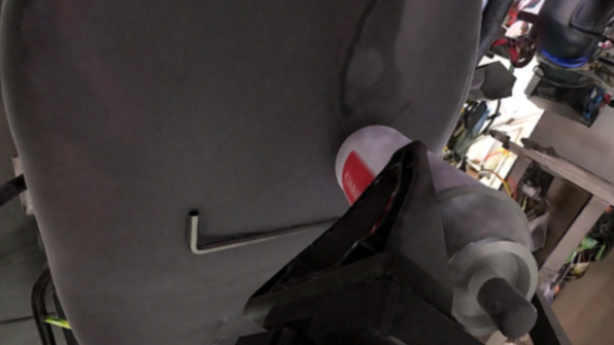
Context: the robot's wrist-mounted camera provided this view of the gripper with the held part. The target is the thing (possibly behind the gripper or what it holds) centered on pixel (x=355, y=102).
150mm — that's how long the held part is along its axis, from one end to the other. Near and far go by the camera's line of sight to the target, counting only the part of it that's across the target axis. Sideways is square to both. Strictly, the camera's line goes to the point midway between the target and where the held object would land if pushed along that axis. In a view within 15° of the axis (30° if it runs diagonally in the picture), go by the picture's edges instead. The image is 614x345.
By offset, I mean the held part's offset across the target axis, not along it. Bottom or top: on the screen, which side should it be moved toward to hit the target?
top
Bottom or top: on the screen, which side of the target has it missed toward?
bottom
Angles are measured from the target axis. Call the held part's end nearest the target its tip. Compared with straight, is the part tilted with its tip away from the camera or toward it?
It's tilted with its tip away from the camera.
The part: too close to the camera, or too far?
Too far
